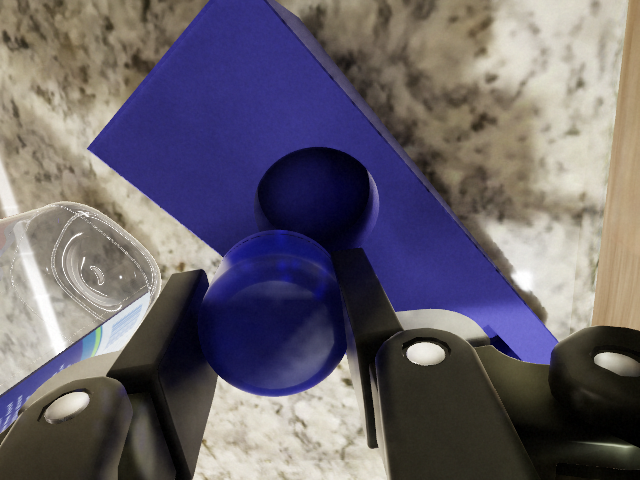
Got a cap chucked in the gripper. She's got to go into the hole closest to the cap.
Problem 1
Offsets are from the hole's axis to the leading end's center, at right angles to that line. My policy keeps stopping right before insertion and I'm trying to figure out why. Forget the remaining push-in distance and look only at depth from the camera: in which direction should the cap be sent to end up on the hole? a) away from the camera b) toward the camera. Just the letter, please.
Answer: b
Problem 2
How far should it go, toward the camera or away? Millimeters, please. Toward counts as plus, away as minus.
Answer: +16 mm
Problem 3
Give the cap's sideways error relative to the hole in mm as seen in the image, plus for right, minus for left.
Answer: -10 mm
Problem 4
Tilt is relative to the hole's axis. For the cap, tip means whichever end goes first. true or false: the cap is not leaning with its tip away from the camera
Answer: false
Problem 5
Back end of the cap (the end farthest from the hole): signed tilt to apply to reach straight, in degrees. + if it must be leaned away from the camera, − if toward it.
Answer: 11°
